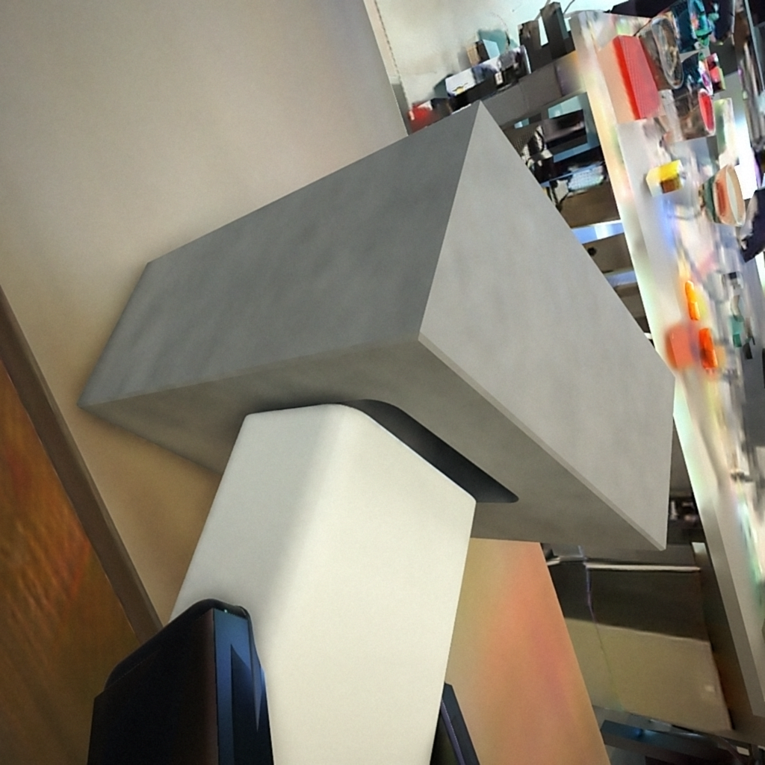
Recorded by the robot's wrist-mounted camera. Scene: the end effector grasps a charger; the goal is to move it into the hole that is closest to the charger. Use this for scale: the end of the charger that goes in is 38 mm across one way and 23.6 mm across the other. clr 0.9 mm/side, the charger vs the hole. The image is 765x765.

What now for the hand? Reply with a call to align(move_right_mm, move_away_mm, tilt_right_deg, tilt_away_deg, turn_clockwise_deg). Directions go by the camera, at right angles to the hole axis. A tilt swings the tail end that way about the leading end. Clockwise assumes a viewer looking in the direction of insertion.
align(5.3, -0.2, 0, 1, -2)
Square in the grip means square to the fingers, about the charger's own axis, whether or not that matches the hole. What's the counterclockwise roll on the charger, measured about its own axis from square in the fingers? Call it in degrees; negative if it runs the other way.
-1.3
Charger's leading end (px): (368, 459)
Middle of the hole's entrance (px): (401, 459)
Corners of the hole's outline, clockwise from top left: (263, 411), (382, 395), (530, 503), (414, 501)
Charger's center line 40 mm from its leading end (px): (294, 732)
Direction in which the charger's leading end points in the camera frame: [0.24, -0.87, 0.43]
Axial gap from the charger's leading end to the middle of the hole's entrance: 1.4 mm
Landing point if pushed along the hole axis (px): (370, 451)
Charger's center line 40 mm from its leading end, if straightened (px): (292, 731)
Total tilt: 0.9°
